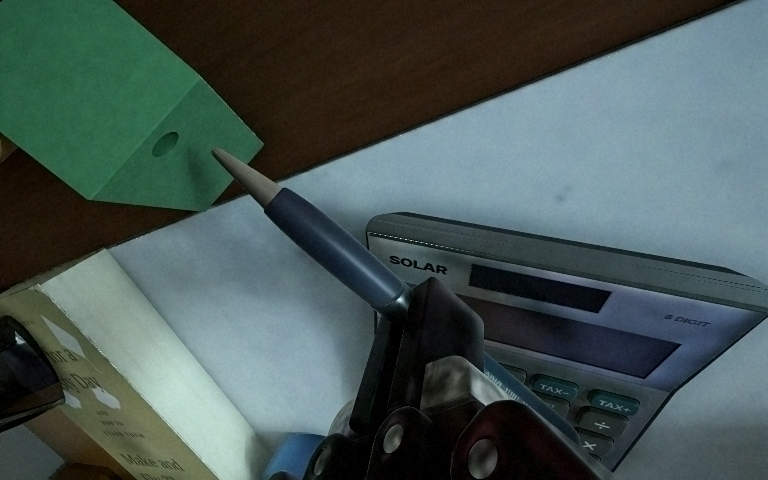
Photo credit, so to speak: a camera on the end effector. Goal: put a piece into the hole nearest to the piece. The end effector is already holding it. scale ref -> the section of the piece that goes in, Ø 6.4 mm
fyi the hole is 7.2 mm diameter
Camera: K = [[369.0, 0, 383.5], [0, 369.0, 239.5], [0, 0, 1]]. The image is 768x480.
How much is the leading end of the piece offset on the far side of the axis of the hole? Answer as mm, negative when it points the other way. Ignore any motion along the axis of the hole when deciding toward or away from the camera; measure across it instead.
-2

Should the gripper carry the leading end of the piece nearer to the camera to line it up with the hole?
no

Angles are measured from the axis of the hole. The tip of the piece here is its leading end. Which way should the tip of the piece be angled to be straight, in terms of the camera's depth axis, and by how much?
Away from the camera, 10°

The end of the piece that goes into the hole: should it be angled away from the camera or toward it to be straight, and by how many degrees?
Away from the camera, 10°

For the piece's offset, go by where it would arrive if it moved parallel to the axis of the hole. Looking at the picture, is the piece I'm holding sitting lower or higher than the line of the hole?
higher

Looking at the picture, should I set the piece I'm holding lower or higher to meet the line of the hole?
lower
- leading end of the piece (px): (212, 148)
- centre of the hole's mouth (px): (165, 144)
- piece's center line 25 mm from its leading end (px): (300, 222)
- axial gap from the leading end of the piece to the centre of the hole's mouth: 9 mm
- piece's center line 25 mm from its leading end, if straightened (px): (301, 222)
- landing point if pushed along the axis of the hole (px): (180, 121)
